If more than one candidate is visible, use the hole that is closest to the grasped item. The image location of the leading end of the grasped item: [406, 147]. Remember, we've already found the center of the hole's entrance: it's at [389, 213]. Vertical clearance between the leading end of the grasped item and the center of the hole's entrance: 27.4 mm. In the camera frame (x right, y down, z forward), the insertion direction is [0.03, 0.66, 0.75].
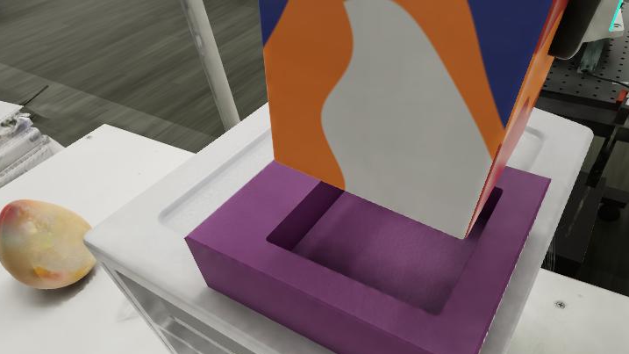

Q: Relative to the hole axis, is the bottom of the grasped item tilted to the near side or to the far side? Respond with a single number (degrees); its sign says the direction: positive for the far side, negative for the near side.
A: -1
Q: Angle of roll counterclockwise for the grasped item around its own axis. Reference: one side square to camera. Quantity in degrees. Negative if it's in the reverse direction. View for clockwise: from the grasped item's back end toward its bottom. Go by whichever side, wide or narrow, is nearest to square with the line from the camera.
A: -19
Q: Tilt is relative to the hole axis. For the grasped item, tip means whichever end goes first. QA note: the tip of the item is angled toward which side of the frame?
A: Left
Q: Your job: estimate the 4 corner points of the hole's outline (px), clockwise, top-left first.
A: [356, 143], [504, 189], [438, 316], [263, 239]
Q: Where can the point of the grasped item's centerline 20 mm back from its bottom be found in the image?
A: [418, 83]
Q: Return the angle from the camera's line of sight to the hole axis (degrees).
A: 47
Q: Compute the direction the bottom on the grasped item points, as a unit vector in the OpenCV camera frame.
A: [-0.06, 0.66, 0.75]
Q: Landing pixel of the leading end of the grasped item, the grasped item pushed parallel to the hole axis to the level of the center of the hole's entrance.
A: [401, 214]
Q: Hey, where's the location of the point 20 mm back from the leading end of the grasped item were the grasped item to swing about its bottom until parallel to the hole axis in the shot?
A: [411, 83]
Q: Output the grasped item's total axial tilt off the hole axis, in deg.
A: 5
